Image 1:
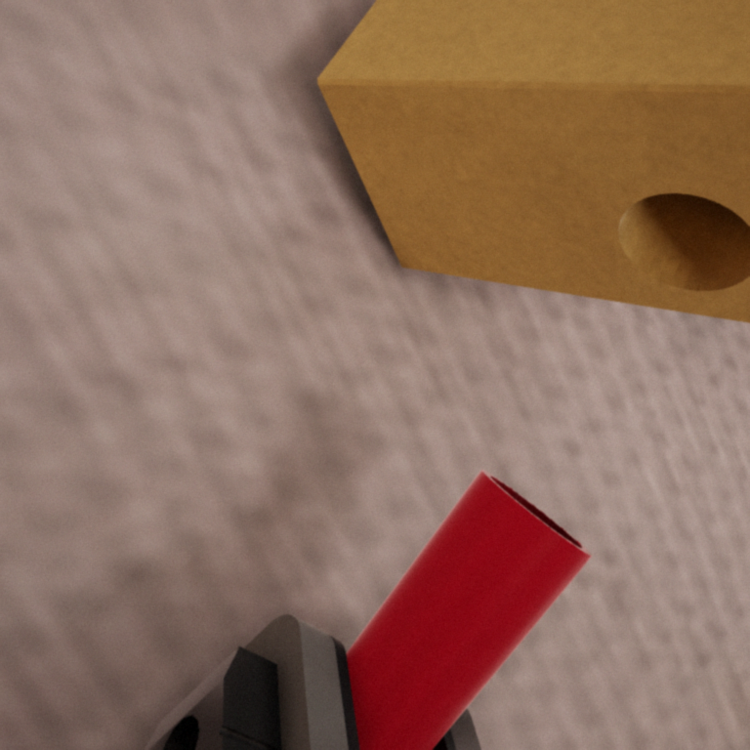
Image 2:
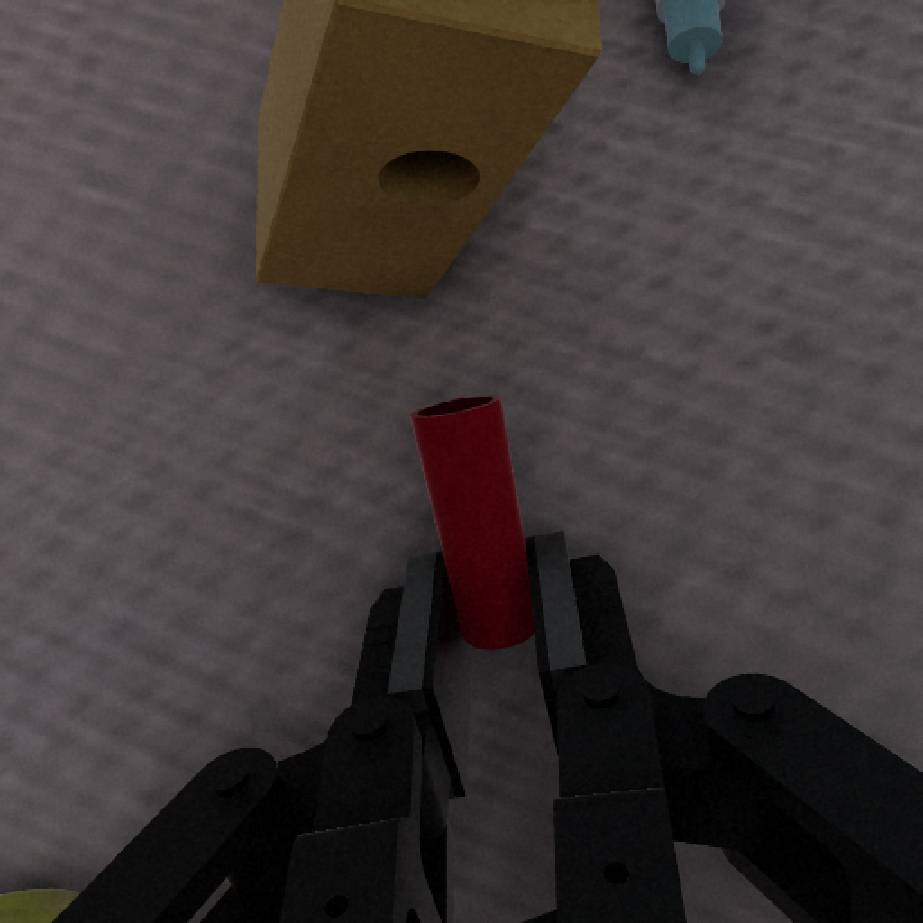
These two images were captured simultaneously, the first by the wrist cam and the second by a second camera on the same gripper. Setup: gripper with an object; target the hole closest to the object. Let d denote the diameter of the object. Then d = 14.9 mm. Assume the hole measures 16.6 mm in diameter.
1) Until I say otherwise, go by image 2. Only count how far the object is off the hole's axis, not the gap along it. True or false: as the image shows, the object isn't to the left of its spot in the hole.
True
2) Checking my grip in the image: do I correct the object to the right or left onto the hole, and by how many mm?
Left, 2.8 mm
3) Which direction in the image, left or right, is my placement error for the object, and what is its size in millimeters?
Right, 2.8 mm
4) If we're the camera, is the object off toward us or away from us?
away from us
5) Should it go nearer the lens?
Yes
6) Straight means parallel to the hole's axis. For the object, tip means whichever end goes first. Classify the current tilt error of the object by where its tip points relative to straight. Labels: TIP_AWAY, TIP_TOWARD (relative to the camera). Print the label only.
TIP_TOWARD
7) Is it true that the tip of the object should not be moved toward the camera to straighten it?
Yes
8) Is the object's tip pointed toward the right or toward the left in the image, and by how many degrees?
Toward the left, 9°
